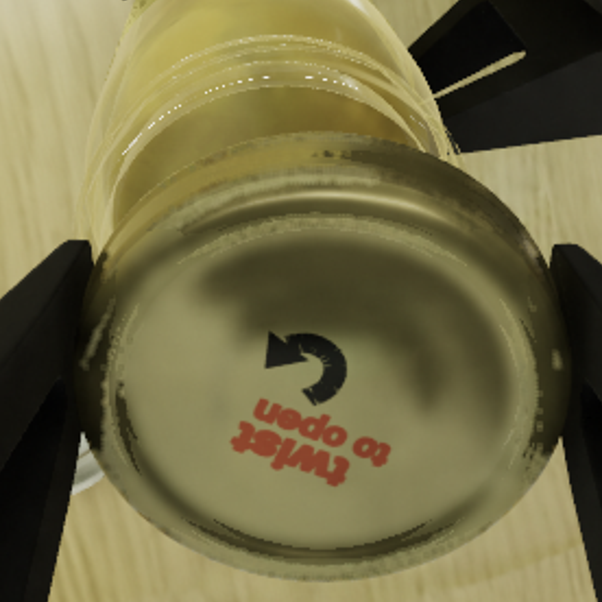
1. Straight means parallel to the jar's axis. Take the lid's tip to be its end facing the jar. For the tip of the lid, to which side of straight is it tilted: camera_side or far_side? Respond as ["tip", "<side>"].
["tip", "camera_side"]
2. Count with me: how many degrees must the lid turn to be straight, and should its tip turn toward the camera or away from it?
5.6 degrees, away from the camera.
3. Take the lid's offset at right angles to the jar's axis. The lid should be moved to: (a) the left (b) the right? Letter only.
a
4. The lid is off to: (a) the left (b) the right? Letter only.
b
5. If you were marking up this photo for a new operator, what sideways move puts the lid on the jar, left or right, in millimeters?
Left, 3.1 mm
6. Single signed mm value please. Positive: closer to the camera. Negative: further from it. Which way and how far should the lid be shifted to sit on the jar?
6.8
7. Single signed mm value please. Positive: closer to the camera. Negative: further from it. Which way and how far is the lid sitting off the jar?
-6.8
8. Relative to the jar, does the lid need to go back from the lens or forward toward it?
Forward toward the lens, 6.8 mm.
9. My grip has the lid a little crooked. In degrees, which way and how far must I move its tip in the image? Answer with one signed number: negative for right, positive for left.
6.7°
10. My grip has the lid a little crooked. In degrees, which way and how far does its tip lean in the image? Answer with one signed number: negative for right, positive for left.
-6.7°
